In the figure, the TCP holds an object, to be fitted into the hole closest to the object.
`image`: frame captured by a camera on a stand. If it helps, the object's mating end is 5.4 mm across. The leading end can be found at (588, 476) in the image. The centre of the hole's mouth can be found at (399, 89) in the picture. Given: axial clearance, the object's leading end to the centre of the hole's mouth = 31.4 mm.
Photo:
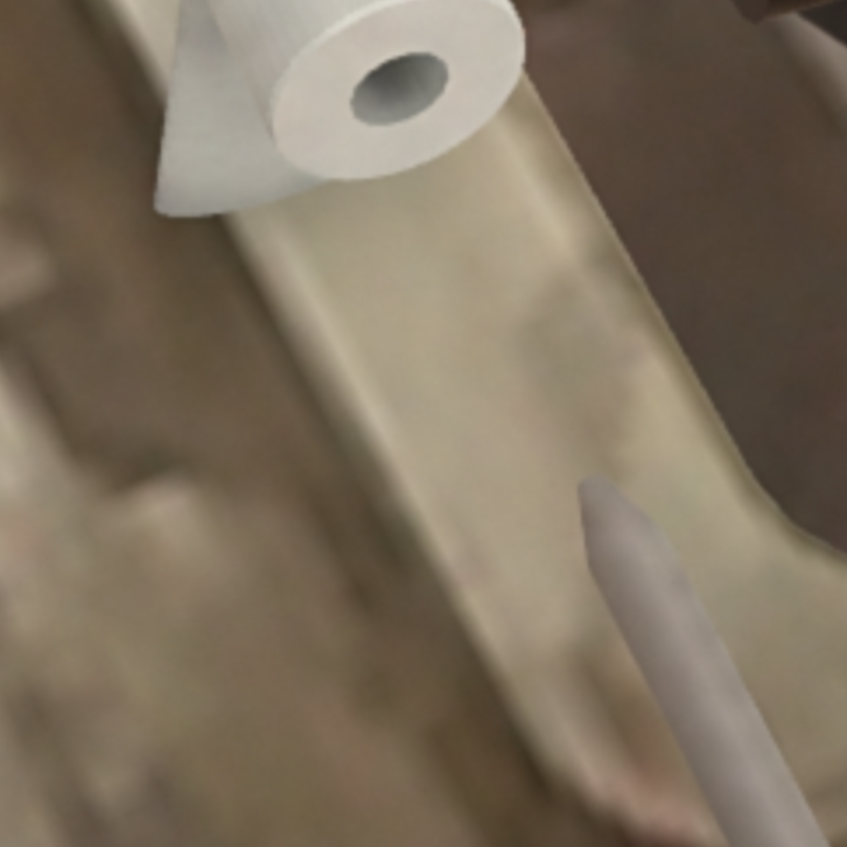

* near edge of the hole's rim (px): (385, 61)
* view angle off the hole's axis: 54.4°
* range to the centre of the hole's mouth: 27.2 cm
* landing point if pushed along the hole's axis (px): (411, 116)
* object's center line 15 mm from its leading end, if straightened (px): (681, 667)
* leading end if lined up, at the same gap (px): (577, 451)
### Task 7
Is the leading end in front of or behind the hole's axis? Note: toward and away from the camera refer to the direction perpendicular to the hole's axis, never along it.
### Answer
behind
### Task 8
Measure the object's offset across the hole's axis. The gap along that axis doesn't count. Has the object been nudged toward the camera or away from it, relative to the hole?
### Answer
Away from it
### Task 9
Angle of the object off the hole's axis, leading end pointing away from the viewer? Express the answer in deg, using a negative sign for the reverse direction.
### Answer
-1.5
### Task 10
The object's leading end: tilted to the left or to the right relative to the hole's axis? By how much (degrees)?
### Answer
0.8° left
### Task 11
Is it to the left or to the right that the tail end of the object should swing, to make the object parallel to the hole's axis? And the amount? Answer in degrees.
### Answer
0.8° left
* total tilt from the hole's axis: 1.7°
